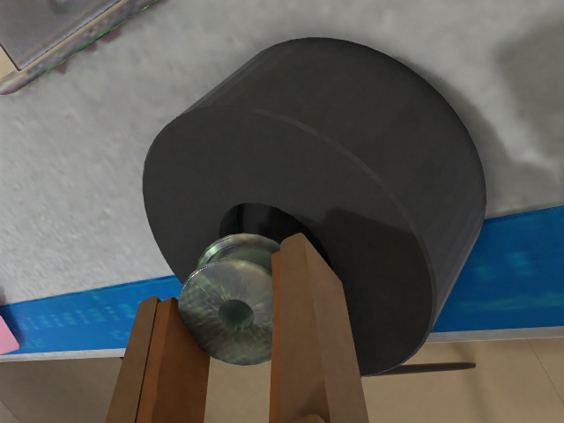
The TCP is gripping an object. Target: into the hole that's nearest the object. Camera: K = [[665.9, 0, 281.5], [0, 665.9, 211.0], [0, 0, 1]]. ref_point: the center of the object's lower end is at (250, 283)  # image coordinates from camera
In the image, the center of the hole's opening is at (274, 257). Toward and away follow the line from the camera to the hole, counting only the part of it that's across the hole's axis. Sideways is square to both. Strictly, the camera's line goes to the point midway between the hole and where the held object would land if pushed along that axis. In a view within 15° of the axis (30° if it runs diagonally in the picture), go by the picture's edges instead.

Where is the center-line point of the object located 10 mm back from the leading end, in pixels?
(237, 313)
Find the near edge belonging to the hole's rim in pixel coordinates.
(302, 223)
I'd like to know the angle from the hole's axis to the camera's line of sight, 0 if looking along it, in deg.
52°
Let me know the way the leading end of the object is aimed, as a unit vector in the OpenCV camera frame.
[0.18, -0.40, 0.90]
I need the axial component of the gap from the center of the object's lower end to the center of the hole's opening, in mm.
9 mm
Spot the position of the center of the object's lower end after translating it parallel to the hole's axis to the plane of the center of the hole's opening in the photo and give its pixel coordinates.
(274, 254)
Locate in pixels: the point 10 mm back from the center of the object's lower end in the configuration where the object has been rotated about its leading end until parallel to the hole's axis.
(219, 320)
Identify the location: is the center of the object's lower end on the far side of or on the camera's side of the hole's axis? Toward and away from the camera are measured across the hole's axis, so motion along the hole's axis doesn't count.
Camera's side
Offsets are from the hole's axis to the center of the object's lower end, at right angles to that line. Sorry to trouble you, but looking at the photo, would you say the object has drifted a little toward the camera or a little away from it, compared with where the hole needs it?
toward
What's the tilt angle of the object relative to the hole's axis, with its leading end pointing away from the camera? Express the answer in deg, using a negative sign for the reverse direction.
23
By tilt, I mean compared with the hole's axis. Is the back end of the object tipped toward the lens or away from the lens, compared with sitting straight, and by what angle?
Toward the lens, 23°
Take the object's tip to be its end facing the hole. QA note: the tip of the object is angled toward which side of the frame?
Left
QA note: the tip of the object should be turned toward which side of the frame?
Right
